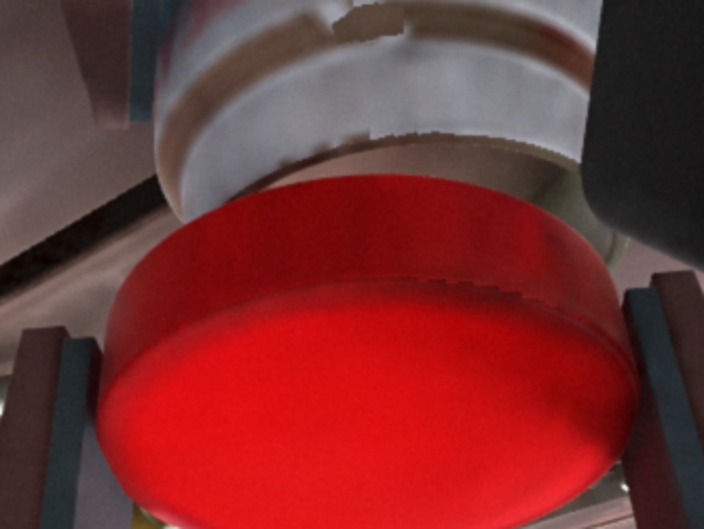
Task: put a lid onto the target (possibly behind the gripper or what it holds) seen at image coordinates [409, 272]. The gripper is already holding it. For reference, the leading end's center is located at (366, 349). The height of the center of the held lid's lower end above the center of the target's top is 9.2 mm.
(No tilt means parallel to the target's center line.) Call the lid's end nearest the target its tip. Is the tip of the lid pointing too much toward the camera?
No
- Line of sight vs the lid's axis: 55°

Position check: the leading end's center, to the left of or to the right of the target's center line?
Left

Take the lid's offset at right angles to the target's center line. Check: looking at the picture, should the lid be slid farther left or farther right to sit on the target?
Farther right
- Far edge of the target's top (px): (416, 366)
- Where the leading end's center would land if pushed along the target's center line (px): (358, 278)
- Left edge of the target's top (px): (188, 298)
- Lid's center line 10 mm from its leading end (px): (371, 427)
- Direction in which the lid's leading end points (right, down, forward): [-0.08, -0.80, 0.59]
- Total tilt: 9°
